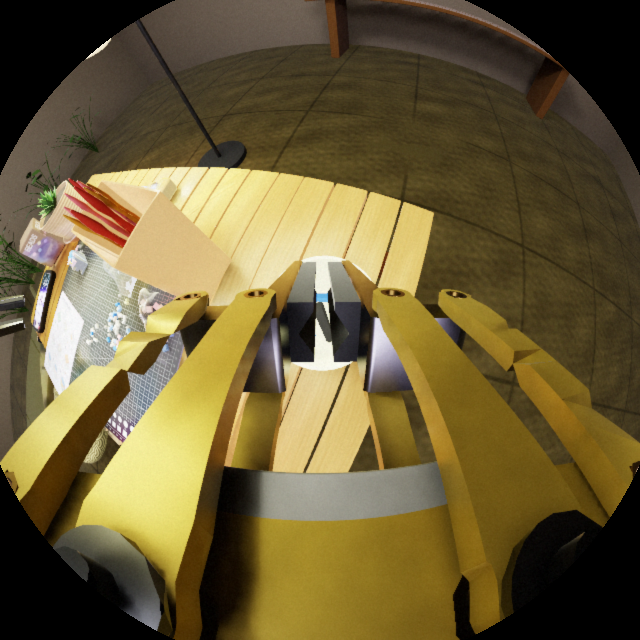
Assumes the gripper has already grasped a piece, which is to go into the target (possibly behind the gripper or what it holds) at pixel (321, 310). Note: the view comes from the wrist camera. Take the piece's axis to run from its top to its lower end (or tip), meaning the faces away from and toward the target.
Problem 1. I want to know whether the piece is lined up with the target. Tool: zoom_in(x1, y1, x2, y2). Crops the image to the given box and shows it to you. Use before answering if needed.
zoom_in(230, 220, 440, 430)
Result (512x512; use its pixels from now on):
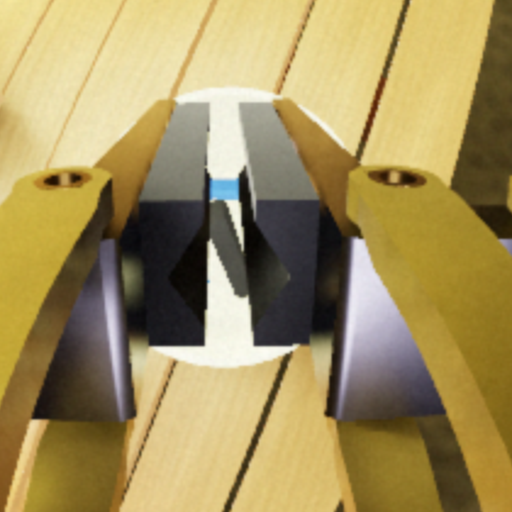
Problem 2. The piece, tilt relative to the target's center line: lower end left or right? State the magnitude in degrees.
Hard to tell from this view: probably between 24 degrees left and 12 degrees right. A closer look or another angle would help.
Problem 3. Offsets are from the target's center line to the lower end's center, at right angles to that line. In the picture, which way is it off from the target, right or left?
right
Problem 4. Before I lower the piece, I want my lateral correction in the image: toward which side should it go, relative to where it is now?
The left.
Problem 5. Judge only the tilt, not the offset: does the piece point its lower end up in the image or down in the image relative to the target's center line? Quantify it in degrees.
Hard to tell from this view: somewhere between 23 degrees up and 14 degrees down. I'd look again from closer, or from another side.
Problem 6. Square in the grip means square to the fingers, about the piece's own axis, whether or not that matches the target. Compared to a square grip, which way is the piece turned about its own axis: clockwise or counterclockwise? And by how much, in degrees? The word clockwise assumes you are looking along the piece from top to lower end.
clockwise, 1 degree
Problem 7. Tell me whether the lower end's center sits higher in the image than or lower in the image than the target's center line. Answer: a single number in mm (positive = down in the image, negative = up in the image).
5.5
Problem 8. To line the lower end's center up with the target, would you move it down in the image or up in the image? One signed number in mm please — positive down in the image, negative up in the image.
-5.5
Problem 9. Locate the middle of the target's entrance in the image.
(223, 220)
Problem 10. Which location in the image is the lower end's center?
(224, 191)
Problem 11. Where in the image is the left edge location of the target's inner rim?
(93, 223)
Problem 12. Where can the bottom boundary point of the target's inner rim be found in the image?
(224, 357)
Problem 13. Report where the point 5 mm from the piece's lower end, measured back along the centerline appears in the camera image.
(224, 185)
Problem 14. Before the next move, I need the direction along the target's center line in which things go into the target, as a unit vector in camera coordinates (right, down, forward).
[0.10, 0.17, 0.98]
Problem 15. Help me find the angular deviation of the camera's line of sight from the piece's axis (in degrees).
15 degrees
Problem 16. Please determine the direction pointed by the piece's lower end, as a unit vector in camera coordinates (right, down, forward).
[0.01, 0.18, 0.98]
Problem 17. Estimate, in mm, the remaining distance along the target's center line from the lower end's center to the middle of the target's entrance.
Unclear from nearly end-on: roughly 45 to 65 mm. A side view would help.
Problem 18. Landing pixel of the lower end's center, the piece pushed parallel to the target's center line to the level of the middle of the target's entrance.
(240, 236)
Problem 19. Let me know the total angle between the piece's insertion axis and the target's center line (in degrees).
6 degrees
